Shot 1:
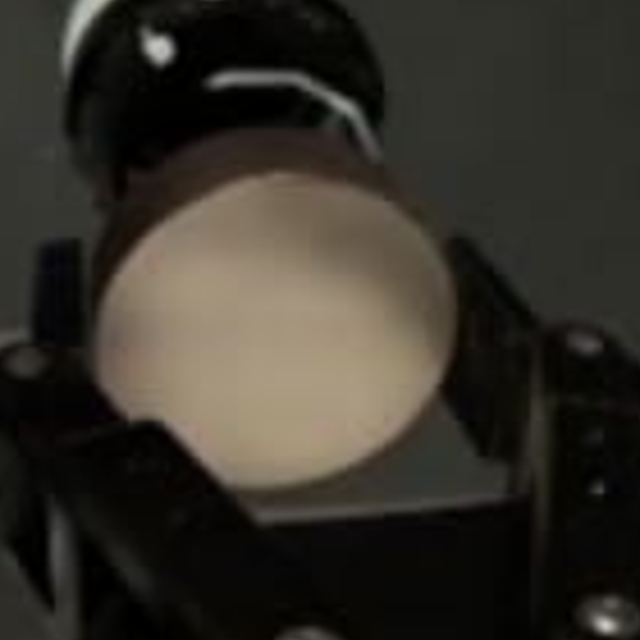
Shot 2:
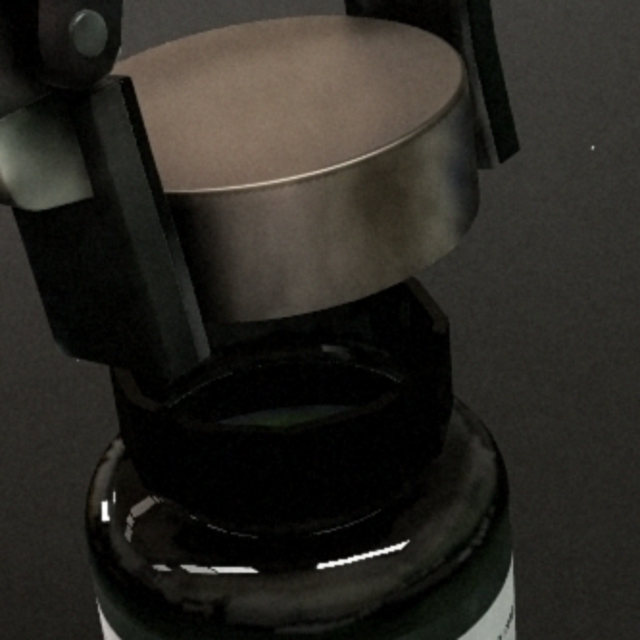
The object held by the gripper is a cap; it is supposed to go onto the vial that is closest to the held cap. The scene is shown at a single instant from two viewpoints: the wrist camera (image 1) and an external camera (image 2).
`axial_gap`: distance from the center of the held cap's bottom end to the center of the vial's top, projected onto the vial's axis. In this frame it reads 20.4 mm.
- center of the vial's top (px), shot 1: (251, 196)
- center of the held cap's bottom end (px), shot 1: (260, 284)
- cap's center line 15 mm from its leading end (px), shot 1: (276, 337)
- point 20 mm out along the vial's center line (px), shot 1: (271, 262)
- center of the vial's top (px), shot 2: (278, 336)
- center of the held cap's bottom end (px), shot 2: (277, 221)
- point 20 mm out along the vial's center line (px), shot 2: (263, 211)
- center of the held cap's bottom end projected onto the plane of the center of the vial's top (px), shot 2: (291, 350)
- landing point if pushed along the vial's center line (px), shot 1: (240, 216)
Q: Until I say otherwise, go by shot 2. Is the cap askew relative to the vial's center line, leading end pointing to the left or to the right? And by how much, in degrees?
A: right, 4°
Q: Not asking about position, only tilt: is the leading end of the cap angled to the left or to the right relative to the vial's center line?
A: right
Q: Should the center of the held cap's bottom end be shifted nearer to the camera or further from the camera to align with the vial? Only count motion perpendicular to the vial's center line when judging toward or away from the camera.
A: further
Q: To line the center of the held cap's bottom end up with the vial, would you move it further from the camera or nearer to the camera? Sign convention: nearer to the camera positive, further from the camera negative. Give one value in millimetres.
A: -3.9
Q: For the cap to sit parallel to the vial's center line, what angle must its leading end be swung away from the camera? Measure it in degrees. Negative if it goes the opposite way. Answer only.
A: 3
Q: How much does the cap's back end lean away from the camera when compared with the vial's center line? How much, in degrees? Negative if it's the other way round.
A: 3
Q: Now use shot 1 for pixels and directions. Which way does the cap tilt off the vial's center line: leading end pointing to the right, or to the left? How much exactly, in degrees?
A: left, 1°
